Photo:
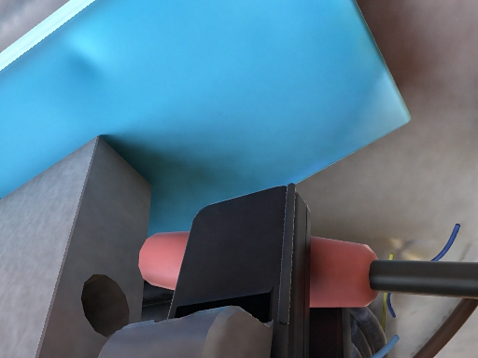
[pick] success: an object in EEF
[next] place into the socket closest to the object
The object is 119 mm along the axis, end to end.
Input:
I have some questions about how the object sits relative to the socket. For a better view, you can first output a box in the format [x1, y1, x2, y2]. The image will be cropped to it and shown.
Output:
[40, 178, 220, 358]
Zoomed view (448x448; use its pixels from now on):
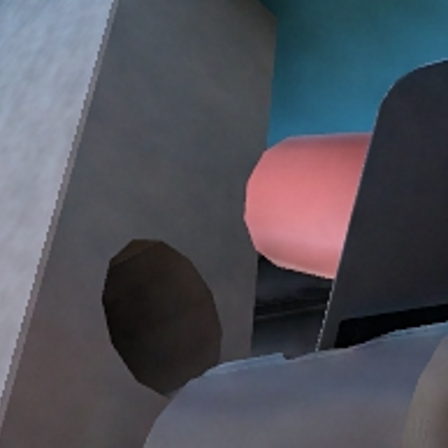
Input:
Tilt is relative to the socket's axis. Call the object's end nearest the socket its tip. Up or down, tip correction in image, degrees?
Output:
Down 21.5°
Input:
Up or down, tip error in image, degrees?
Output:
Up 21.5°
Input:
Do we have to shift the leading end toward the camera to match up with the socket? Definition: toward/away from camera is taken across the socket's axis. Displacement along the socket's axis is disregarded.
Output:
yes
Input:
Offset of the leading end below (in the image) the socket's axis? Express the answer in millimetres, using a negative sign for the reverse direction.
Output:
-5
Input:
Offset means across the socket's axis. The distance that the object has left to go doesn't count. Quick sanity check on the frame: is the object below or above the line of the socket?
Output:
Above
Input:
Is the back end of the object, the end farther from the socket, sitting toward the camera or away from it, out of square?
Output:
Toward the camera
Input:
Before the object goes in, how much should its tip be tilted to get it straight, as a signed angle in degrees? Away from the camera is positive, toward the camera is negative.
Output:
-21.1°
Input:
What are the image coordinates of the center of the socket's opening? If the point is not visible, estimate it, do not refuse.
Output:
[165, 316]
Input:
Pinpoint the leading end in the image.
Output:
[280, 200]
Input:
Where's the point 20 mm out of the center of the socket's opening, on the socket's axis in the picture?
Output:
[340, 226]
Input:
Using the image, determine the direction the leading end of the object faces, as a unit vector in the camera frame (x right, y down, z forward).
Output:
[-0.81, 0.07, 0.58]
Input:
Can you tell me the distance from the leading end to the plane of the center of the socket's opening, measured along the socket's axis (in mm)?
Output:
13
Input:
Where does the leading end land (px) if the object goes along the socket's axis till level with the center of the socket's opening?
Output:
[173, 257]
